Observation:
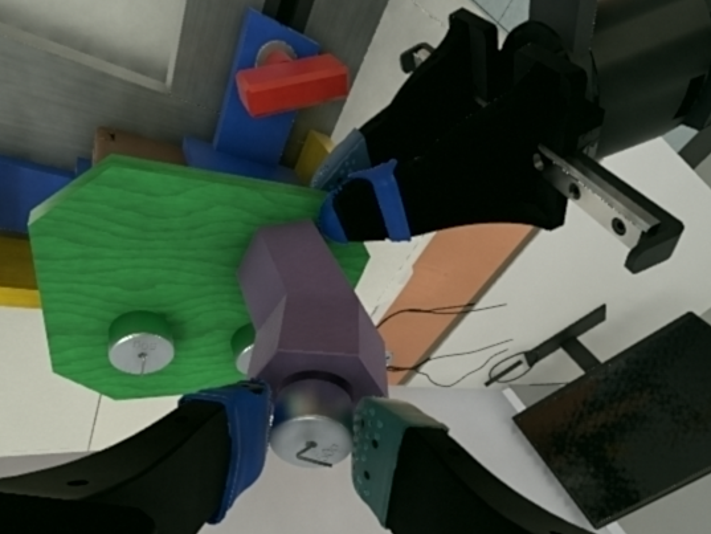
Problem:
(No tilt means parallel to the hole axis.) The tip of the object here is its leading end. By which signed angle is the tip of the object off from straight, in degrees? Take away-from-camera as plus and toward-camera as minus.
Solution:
+8°
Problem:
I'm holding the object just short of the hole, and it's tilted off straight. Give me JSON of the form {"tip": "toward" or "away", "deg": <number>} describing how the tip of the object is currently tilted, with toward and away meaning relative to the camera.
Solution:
{"tip": "away", "deg": 8}
